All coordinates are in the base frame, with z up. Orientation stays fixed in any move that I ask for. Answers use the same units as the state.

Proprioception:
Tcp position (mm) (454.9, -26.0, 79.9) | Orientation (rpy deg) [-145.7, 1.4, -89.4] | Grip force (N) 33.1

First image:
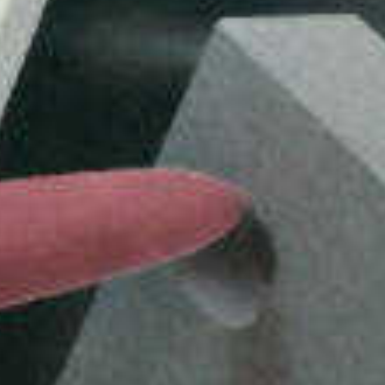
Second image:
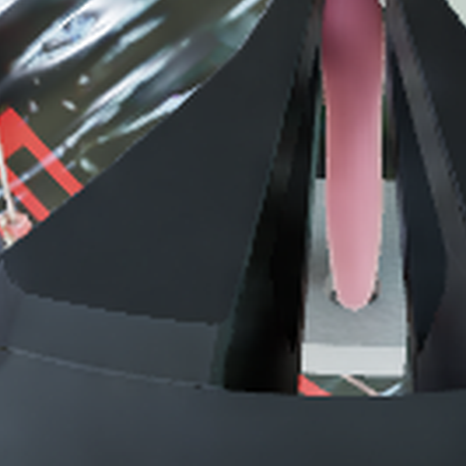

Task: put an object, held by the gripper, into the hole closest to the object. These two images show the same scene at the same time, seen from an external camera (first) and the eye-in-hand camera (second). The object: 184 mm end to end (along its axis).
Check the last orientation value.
[-145.7, 1.4, -89.4]
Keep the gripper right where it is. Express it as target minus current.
(0.0, 0.0, 0.0)
